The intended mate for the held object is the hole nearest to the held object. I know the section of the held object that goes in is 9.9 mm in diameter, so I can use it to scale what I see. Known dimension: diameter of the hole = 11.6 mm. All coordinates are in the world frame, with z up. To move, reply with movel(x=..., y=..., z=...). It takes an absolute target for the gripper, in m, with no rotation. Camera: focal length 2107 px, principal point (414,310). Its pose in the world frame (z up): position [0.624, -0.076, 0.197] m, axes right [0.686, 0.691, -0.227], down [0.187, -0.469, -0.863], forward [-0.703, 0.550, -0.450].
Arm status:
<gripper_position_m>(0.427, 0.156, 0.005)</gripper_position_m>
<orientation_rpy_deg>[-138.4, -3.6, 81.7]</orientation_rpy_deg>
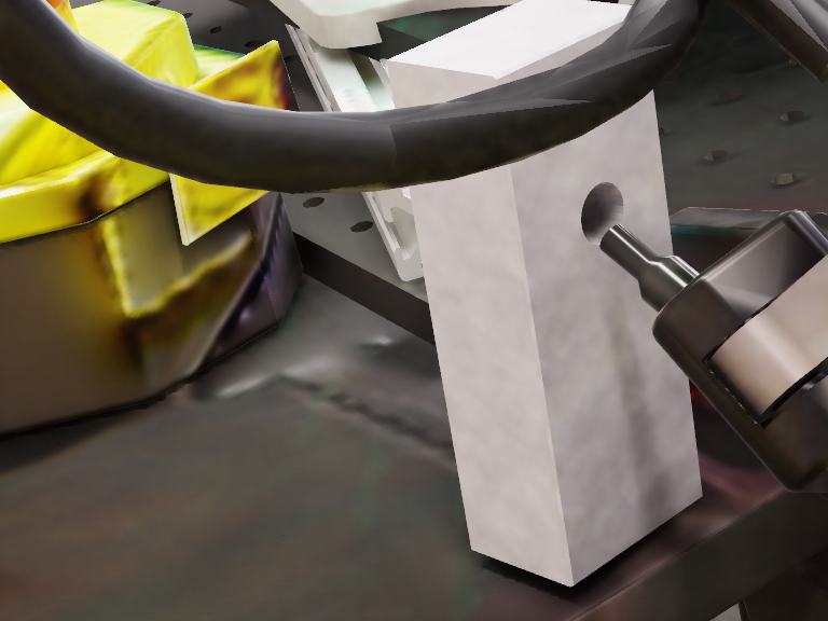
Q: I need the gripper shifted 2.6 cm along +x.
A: movel(x=0.453, y=0.156, z=0.005)
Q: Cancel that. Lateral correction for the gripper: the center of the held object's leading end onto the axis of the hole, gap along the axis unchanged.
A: movel(x=0.427, y=0.159, z=0.007)
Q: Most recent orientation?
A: [-138.4, -3.6, 81.7]
